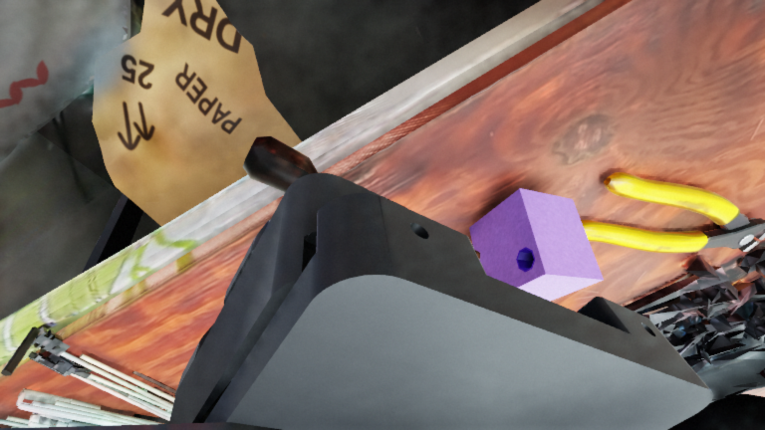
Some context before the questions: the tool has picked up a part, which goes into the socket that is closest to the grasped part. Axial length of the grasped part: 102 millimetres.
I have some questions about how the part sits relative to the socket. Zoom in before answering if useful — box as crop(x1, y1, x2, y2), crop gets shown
crop(440, 210, 550, 320)
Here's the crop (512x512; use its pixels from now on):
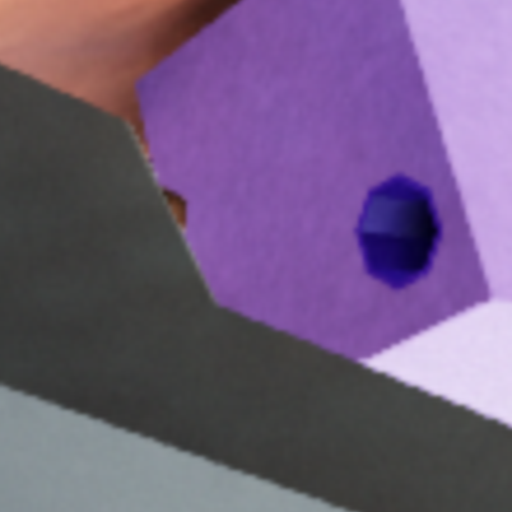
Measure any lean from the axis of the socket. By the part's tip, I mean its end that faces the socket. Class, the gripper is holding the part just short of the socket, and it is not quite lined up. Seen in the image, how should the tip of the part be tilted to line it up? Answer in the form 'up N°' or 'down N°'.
up 17°
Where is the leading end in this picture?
(161, 228)
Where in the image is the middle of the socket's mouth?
(397, 231)
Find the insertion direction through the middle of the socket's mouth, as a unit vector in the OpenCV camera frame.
[0.91, 0.13, 0.38]
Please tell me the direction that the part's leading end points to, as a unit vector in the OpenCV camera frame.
[0.86, 0.41, 0.30]
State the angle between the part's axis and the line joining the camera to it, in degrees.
57°
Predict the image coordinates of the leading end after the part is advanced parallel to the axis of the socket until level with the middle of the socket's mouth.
(392, 253)
